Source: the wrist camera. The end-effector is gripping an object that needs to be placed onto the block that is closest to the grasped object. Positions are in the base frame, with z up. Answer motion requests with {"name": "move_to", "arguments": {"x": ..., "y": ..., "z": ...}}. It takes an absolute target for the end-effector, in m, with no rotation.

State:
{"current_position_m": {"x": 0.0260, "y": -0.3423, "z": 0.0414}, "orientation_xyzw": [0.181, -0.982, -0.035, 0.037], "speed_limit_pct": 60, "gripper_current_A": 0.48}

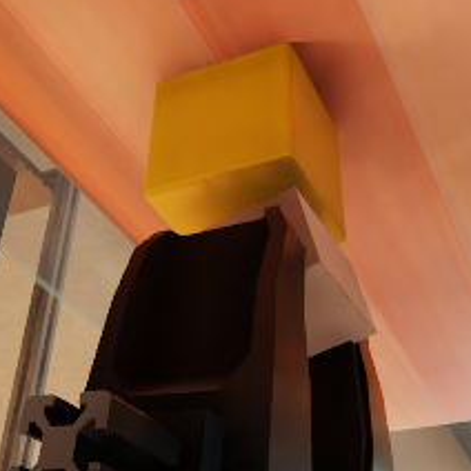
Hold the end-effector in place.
{"name": "move_to", "arguments": {"x": 0.0260, "y": -0.3423, "z": 0.0414}}

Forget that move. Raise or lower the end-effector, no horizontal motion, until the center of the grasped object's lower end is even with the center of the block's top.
{"name": "move_to", "arguments": {"x": 0.0260, "y": -0.3423, "z": 0.0307}}
